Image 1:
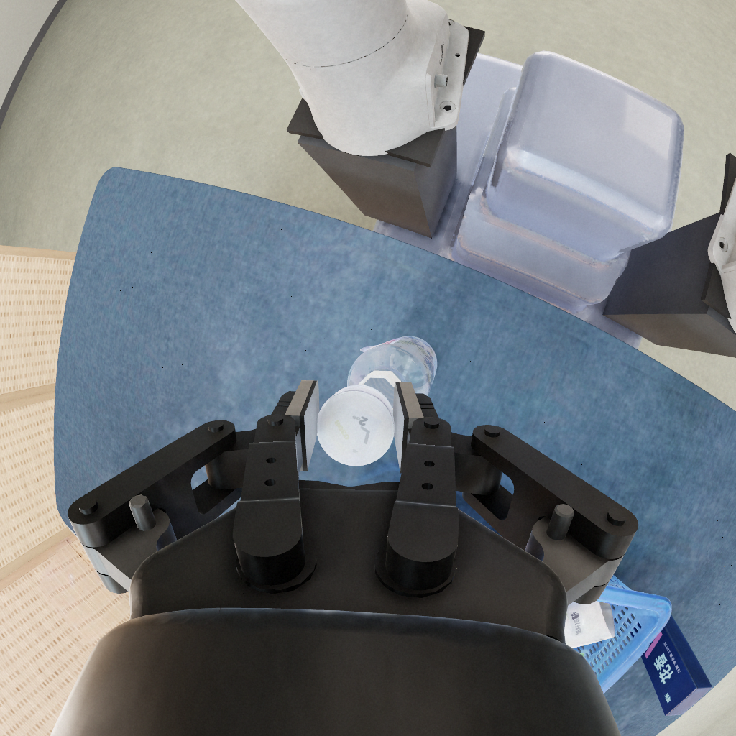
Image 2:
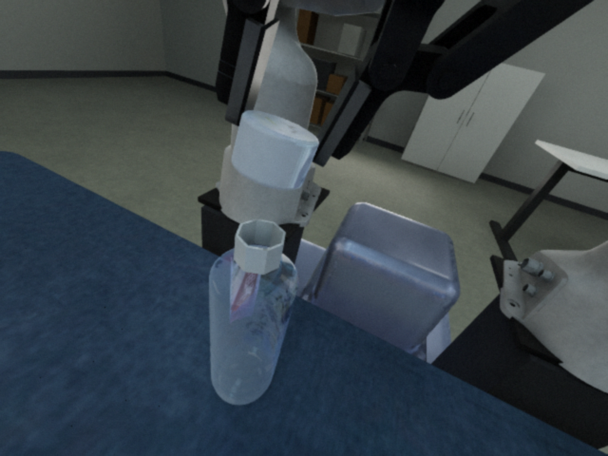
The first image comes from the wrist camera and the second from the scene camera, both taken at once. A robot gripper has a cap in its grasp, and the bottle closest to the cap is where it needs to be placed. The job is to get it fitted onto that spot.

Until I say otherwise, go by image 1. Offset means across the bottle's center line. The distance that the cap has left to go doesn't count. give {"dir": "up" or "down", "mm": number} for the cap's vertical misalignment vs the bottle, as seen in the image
{"dir": "down", "mm": 2.7}
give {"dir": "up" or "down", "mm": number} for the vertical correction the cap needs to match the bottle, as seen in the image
{"dir": "up", "mm": 2.7}
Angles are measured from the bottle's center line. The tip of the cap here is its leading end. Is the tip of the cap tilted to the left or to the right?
The tip is tilted to the left.
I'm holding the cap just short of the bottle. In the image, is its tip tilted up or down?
Down
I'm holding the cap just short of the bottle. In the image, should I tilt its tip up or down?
Up
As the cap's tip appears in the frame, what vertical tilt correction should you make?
Tip tilted up
